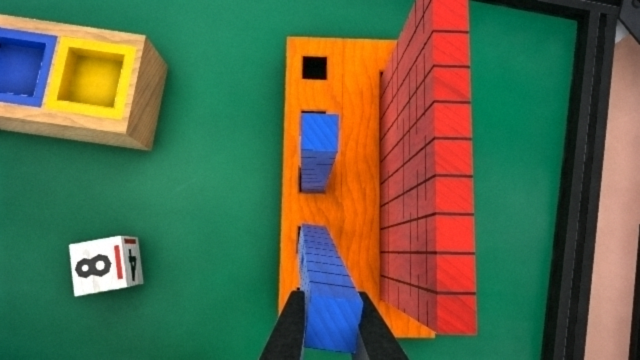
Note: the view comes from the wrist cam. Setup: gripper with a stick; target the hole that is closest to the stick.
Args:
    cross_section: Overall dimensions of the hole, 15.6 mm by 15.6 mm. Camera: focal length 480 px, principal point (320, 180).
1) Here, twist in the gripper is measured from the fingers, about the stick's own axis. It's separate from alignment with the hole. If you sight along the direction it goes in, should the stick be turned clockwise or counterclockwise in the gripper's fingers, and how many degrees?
Counterclockwise, 7 degrees
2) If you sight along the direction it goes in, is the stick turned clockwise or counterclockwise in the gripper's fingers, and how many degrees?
Clockwise, 7 degrees
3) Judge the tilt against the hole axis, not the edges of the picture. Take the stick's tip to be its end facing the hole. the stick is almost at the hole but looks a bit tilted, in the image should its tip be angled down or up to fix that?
its tip should be angled down.
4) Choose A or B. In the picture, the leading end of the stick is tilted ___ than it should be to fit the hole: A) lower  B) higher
B
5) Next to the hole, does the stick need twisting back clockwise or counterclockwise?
counterclockwise
